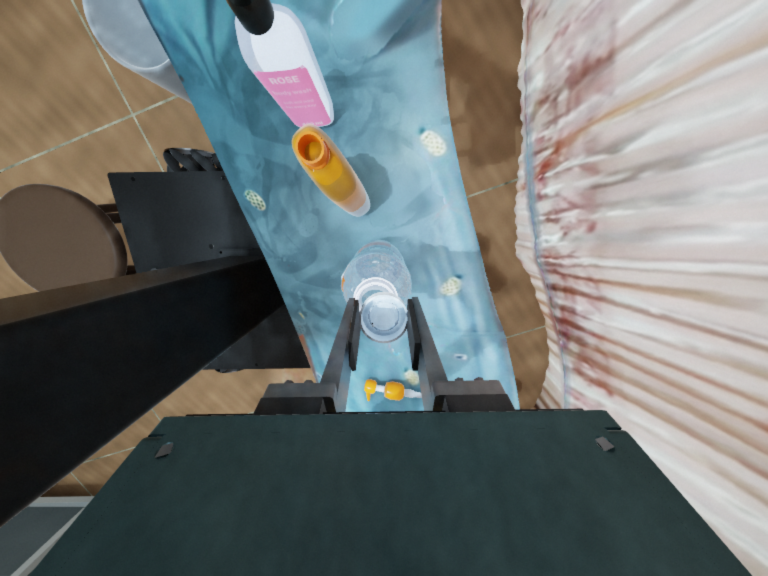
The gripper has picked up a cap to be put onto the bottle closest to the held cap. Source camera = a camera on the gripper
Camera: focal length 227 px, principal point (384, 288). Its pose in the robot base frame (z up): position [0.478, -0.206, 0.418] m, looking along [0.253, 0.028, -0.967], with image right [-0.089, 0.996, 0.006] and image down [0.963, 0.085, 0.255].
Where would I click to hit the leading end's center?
(383, 314)

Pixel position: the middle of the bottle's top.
(375, 304)

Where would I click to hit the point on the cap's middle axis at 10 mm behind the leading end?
(383, 318)

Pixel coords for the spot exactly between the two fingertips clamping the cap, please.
(383, 312)

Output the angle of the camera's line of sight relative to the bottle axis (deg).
19

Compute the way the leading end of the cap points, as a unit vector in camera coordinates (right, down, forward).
[0.00, -0.17, 0.99]

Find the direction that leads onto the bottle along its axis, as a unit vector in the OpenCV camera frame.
[-0.01, -0.25, 0.97]

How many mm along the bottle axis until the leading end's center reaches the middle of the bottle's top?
Can't tell exactly from this far: about 6 to 26 mm. A closer look would settle it.

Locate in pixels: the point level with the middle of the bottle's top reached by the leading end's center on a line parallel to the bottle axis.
(383, 304)

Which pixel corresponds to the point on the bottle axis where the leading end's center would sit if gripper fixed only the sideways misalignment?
(374, 315)

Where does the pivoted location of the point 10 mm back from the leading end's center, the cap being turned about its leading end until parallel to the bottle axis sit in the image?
(383, 319)

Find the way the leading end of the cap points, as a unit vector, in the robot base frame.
[0.09, 0.01, -1.00]

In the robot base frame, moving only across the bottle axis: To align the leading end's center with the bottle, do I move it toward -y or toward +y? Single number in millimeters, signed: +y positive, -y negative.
-7.0

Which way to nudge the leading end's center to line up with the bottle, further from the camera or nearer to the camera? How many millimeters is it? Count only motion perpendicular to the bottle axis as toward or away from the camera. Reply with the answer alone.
0.7 mm further

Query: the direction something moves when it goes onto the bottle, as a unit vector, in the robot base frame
[0.00, 0.00, -1.00]

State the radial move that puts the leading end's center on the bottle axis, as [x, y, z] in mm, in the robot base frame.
[1.0, -7.0, 0.0]
